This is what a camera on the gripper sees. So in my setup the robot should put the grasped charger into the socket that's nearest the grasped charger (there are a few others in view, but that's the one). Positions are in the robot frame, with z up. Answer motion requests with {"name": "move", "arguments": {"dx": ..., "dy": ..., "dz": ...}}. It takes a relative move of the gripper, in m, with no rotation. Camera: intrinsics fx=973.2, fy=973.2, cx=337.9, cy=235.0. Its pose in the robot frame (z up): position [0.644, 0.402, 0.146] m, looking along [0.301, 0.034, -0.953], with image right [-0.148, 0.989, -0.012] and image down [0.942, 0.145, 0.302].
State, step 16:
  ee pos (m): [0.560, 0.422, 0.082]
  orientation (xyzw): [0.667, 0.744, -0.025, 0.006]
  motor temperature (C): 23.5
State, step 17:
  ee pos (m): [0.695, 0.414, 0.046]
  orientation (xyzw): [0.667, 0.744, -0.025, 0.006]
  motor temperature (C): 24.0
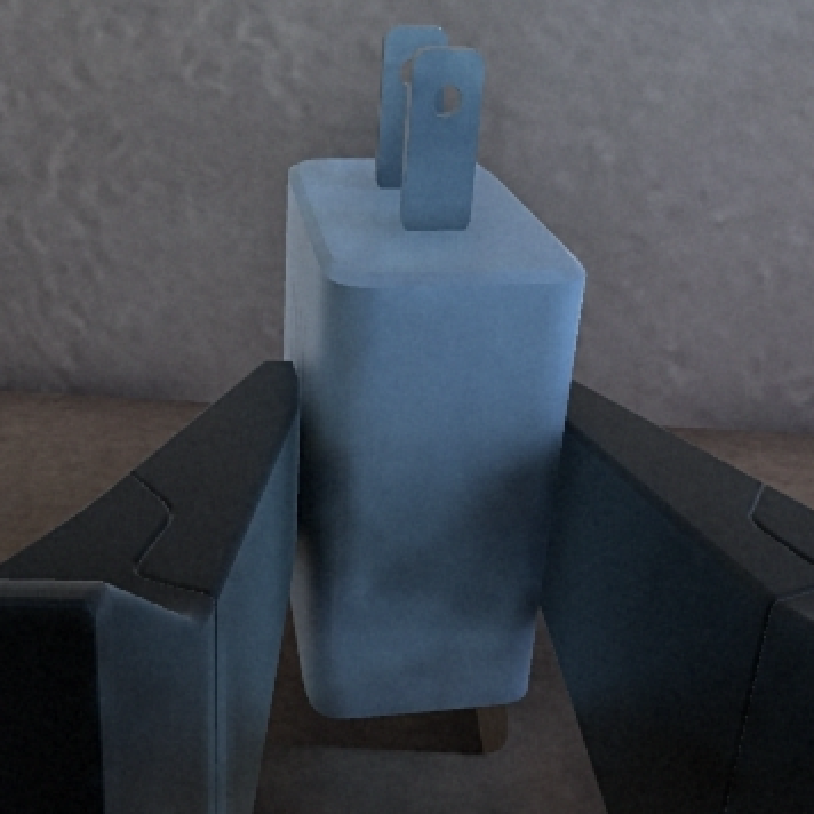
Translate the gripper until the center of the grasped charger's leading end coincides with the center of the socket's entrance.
{"name": "move", "arguments": {"dx": 0.002, "dy": -0.001, "dz": 0.001}}
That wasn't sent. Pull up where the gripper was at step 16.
[0.560, 0.422, 0.082]
